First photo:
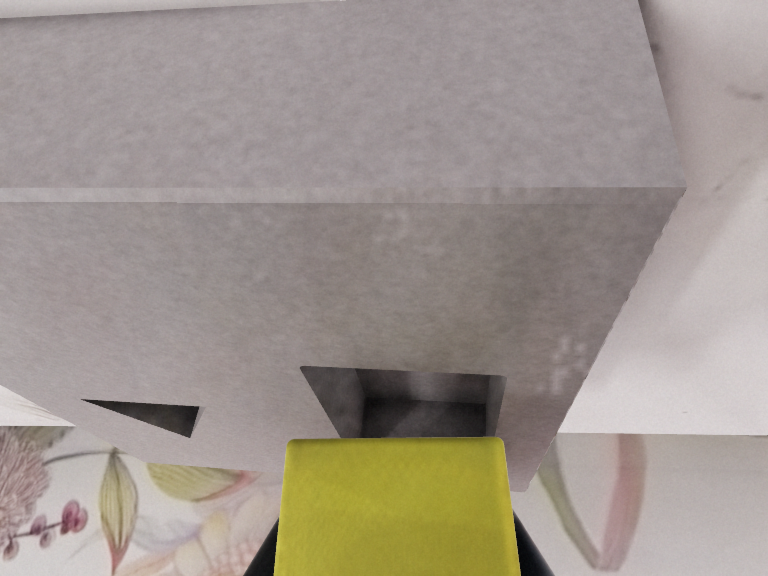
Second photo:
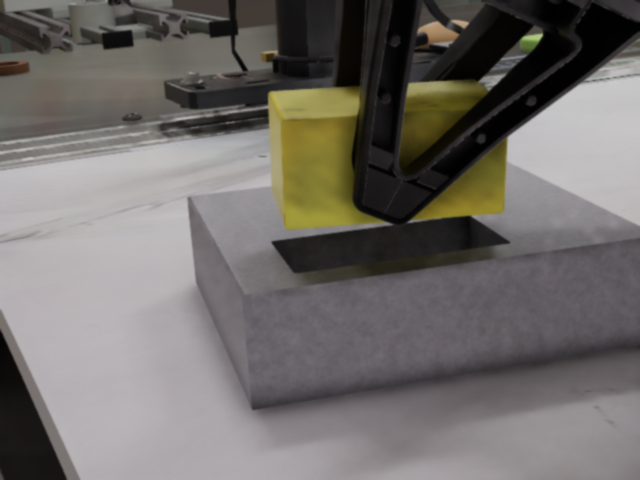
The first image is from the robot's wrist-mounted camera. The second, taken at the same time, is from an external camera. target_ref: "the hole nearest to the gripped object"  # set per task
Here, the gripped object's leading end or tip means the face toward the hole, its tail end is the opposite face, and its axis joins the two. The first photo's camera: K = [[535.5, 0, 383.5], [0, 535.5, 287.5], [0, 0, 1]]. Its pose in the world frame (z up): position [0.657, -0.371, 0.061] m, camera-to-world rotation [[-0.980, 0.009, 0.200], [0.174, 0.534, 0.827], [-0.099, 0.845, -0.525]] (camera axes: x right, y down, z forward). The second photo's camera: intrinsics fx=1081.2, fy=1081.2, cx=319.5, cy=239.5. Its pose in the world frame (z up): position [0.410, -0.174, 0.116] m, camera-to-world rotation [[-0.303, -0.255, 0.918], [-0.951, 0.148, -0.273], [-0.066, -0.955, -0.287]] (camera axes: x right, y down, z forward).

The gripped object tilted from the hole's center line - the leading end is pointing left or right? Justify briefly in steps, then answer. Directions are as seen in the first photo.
Leading end at [395, 487]
10 mm back along its center line: [396, 548]
If it were straight, that would be at [390, 548]
The difference has a component of 6.1 px right
At about 5.88 px/mm, that's 6.1 / 5.88 = 1.0 mm
Its tail end leans asin(1.0 / 10) = 6° that way, so its leading end points left
So: Left
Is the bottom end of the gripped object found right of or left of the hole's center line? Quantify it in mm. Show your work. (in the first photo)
Leading end at [395, 487], hole at [412, 432]
Gap along the axis ≈ 10.3 mm
Pushed straight in, it lands at [399, 431]
Its miss has a component of 12.8 px left
Scale that way ≈ 5.26 px/mm
Offset = 12.8 / 5.26 = 2.4 mm
So: Left, 2.4 mm
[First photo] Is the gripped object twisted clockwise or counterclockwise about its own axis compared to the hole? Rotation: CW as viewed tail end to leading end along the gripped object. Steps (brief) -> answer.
Across its leading end, its midline runs from [313, 488] to [477, 486]
Matched to the hole, that would run from [314, 490] to [478, 485]
So it's rolled about 5° clockwise
So: Clockwise
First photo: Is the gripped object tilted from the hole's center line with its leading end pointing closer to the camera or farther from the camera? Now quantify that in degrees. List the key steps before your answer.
Leading end at [395, 487]
10 mm back along its center line: [396, 548]
If it were straight, that would be at [390, 548]
The difference has a component of 0.2 px closer to the camera
At about 0.68 px/mm, that's 0.2 / 0.68 = 0.3 mm
Its tail end leans asin(0.3 / 10) = 2° that way, so its leading end points farther from the camera
So: Farther, 2 deg
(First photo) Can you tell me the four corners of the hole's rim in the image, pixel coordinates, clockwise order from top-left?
[297, 365], [507, 375], [486, 475], [357, 465]
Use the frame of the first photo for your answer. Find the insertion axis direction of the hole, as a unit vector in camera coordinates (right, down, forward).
[0.10, -0.85, 0.52]
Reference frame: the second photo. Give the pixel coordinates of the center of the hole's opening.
[387, 242]
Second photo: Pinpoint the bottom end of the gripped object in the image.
[384, 203]
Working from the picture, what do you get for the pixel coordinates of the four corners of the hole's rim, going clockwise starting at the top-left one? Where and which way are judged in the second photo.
[270, 241], [469, 214], [511, 243], [294, 273]
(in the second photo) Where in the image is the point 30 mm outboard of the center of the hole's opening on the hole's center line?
[382, 132]
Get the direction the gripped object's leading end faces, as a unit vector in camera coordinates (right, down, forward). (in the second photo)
[0.02, 0.92, 0.38]
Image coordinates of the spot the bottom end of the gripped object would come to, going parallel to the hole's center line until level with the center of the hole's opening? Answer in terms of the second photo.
[386, 239]
